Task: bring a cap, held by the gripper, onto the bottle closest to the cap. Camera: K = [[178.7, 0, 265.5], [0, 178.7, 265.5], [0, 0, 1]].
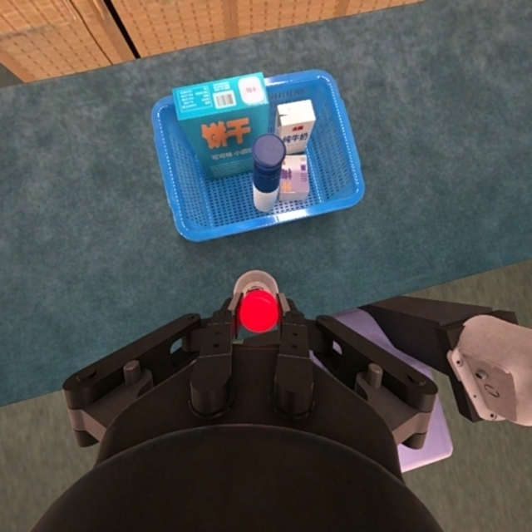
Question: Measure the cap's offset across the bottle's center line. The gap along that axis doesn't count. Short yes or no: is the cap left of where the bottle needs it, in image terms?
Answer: No

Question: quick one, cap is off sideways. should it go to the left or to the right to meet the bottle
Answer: to the left

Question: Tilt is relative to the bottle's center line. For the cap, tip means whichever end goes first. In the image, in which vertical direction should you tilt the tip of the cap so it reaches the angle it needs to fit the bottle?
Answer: Down

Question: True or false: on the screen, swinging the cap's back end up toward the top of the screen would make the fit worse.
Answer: False

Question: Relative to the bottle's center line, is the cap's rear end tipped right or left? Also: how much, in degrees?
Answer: left, 1 degree

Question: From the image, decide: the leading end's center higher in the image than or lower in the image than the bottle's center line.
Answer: lower

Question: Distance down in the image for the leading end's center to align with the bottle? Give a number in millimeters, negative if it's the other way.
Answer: -2.3
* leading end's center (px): [259, 305]
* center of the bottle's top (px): [256, 298]
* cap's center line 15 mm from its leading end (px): [259, 314]

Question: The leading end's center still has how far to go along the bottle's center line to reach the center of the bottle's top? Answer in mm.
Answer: Hard to tell from nearly end-on: roughly 23 to 42 mm. A side view would settle it.
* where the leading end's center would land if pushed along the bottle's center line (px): [259, 300]
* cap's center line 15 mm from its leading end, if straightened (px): [259, 308]
